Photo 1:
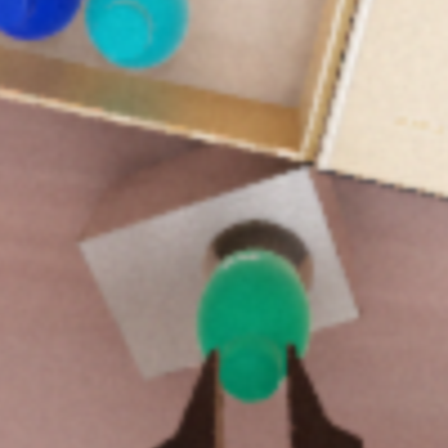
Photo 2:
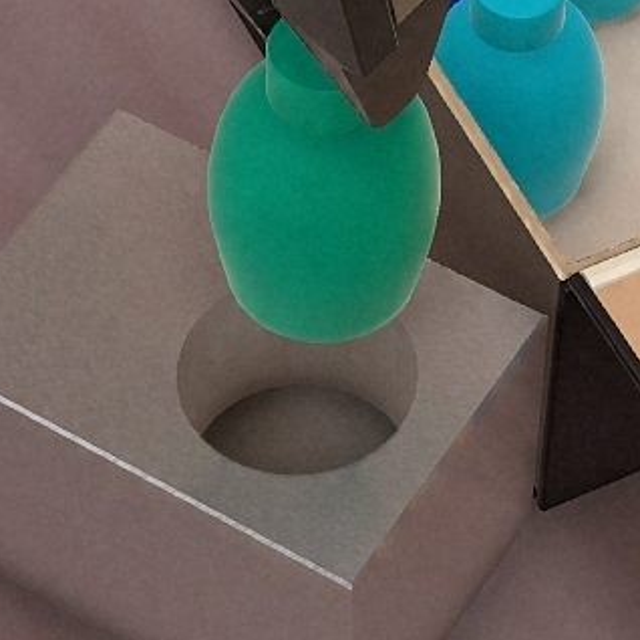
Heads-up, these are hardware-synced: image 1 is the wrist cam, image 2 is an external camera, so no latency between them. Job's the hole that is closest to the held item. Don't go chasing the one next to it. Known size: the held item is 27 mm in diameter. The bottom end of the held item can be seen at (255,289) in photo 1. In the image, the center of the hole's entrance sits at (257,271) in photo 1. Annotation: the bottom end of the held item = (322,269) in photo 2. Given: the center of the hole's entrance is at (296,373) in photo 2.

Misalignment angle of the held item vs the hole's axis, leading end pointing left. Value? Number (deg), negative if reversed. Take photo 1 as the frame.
+1
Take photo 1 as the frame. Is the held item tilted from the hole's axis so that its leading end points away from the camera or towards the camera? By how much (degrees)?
Away, 1°
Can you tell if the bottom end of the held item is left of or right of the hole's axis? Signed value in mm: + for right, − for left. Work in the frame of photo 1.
0.0
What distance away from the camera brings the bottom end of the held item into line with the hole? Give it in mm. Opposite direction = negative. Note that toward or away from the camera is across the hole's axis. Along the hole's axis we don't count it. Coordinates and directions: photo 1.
+4.1
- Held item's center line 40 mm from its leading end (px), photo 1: (250,375)
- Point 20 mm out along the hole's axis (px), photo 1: (253,306)
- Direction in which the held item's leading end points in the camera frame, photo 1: [0.06, -0.47, 0.88]
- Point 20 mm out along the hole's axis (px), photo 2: (293,278)
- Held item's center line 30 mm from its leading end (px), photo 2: (325,109)
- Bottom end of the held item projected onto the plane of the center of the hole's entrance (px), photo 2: (324,358)
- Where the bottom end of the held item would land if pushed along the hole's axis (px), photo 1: (259,258)
